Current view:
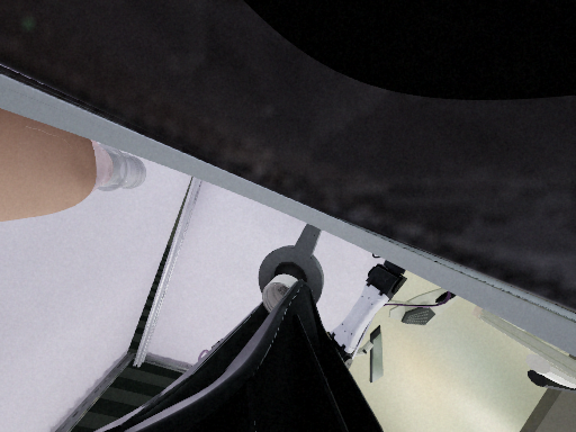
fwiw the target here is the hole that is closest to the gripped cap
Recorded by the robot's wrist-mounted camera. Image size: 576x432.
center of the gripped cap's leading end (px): [287, 290]
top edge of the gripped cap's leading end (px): [286, 273]
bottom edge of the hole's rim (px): [288, 300]
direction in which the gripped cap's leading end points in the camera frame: [0.35, -0.18, 0.92]
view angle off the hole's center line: 25°
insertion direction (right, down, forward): [0.30, 0.03, 0.95]
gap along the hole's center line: 8.6 mm
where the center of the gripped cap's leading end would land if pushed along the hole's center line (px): [290, 286]
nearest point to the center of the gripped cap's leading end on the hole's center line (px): [285, 284]

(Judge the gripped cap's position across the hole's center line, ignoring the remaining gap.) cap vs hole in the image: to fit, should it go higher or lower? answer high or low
high

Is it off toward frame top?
No

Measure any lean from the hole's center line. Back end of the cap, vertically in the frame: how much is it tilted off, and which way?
12°, down

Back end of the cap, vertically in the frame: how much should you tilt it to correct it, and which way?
12°, up
